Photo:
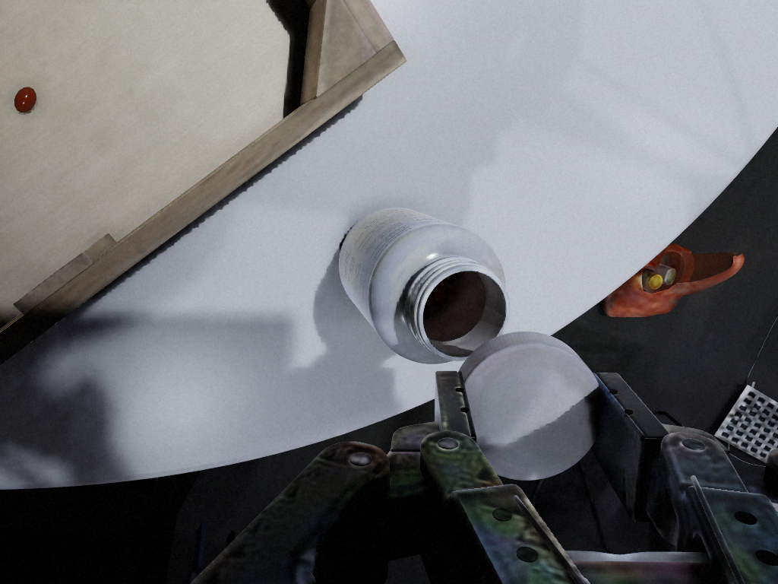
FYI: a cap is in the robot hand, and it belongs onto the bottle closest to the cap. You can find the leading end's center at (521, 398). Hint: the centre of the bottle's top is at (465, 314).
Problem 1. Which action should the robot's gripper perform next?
Swing the cap's rear end 16° to the right and 2° toward the bottom of the picture, pivoting on its leading end. Shift the cap 13 mm toward the top of the picture. Then slide it straight on.
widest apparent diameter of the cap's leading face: 141 px
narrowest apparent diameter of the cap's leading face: 130 px
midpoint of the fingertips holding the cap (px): (522, 403)
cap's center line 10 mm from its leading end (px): (529, 413)
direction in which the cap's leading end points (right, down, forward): [0.01, -0.21, 0.98]
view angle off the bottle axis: 28°
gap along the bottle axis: 43 mm
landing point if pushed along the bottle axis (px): (463, 348)
